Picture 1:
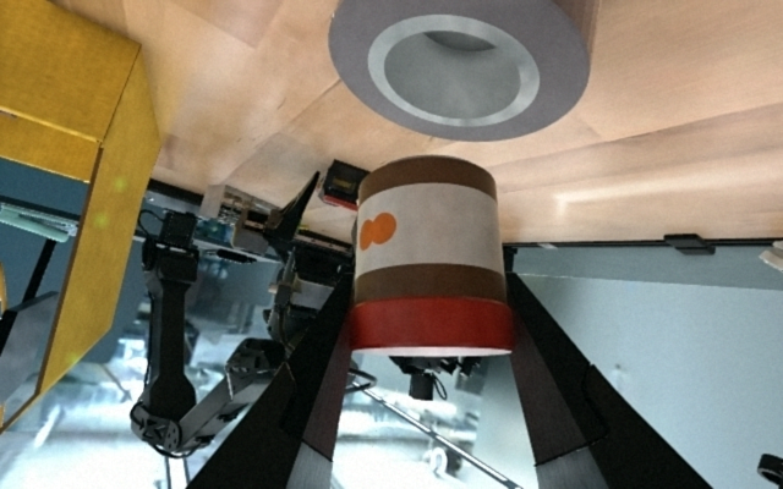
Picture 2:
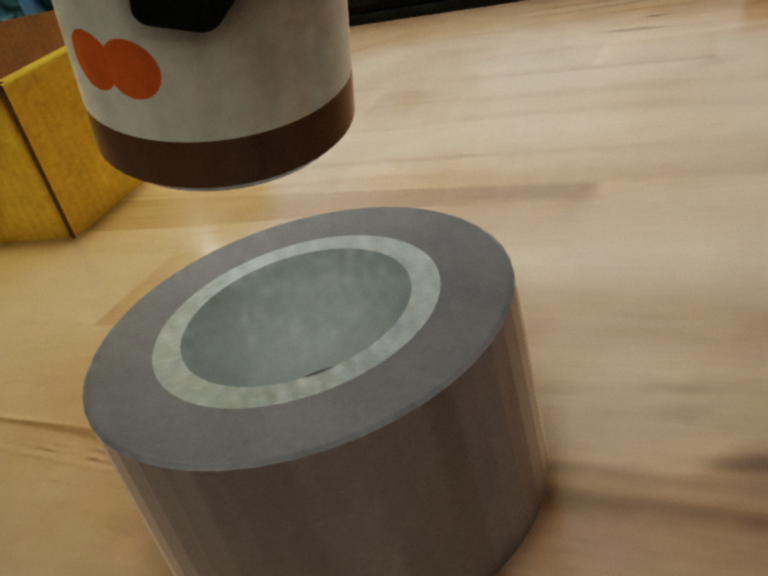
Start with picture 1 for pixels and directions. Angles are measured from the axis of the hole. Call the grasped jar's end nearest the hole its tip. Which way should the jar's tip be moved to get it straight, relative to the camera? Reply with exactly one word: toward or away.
toward

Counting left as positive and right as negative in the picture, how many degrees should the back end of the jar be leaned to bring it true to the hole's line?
13°

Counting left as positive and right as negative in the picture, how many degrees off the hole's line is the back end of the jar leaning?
-13°
